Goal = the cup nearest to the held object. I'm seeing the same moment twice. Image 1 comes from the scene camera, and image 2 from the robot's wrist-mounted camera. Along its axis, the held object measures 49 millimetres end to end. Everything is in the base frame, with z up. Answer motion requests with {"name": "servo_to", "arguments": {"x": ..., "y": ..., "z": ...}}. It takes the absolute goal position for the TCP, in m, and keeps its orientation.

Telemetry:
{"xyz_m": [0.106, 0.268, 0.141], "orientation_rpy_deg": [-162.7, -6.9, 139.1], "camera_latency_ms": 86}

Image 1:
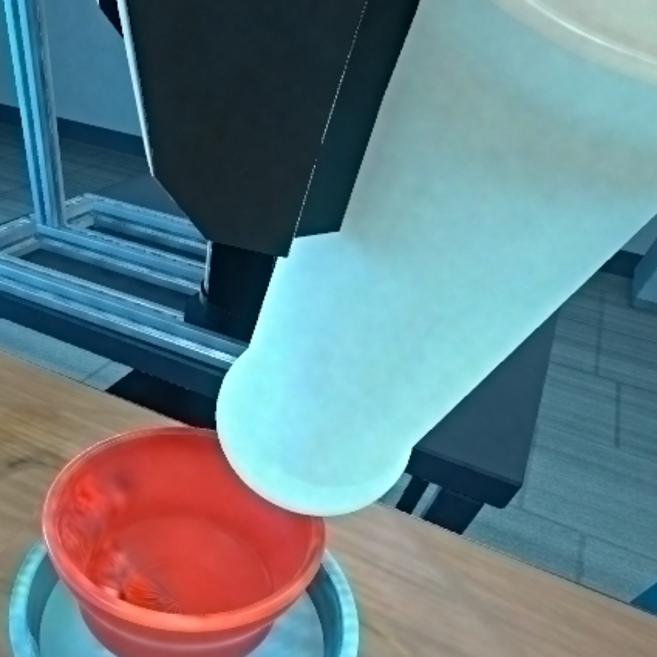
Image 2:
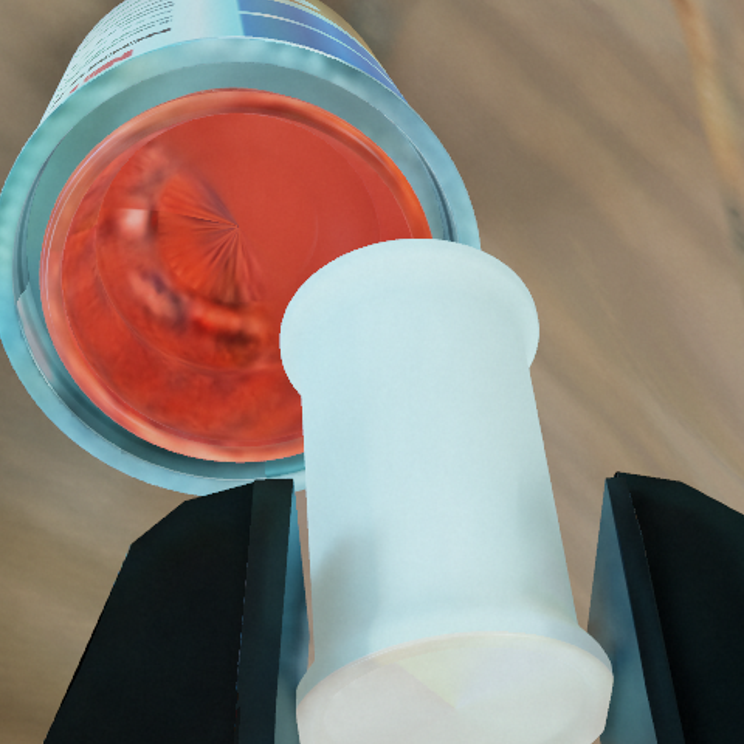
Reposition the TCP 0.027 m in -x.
{"name": "servo_to", "arguments": {"x": 0.079, "y": 0.268, "z": 0.141}}
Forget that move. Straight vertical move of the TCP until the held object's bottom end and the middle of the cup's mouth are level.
{"name": "servo_to", "arguments": {"x": 0.106, "y": 0.268, "z": 0.126}}
